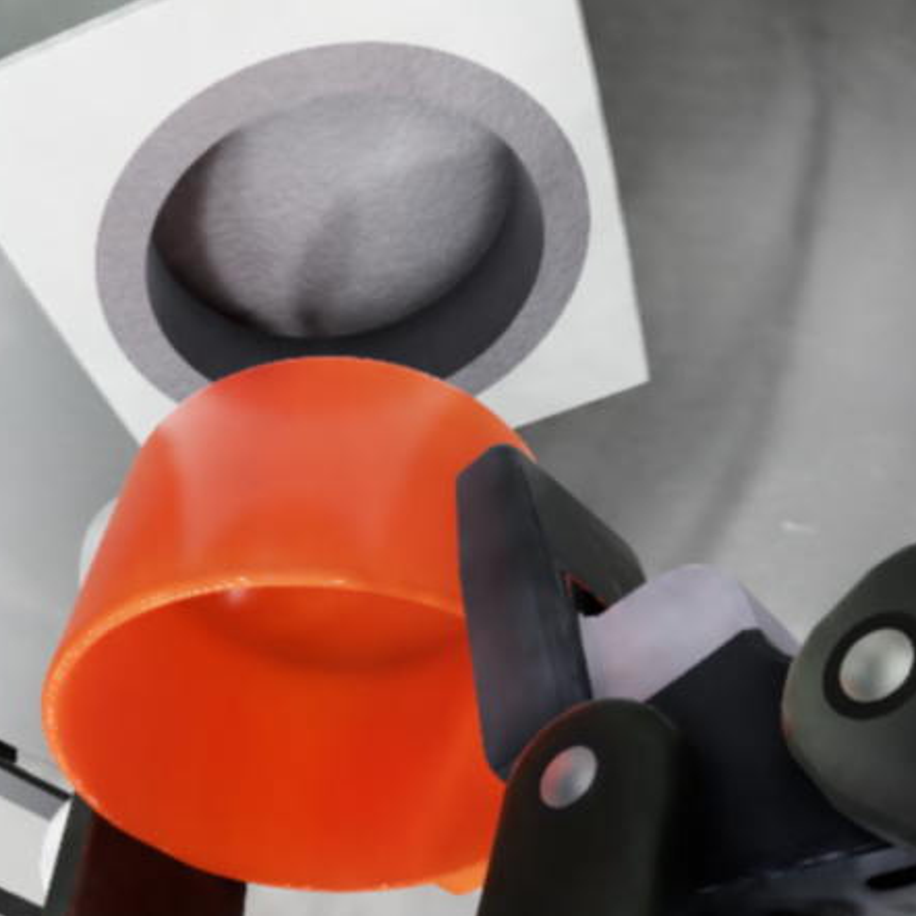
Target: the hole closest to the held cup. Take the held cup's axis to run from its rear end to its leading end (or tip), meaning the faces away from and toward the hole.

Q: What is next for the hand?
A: Swing the held cup's rear end 9° right and 12° away from the camera, pivoting on its leading end. Move the held cup 8 mm right and 8 mm toward the camera. Then slide it straight in.
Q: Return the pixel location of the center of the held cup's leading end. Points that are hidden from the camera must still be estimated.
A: [337, 523]
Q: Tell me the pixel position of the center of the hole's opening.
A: [349, 270]
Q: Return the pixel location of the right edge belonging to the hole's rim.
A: [544, 230]
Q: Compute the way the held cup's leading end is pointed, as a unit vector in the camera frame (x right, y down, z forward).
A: [0.08, -0.51, 0.86]
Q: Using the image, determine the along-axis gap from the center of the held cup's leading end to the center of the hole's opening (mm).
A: 36 mm
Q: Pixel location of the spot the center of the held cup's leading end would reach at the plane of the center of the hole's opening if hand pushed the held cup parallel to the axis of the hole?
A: [302, 324]
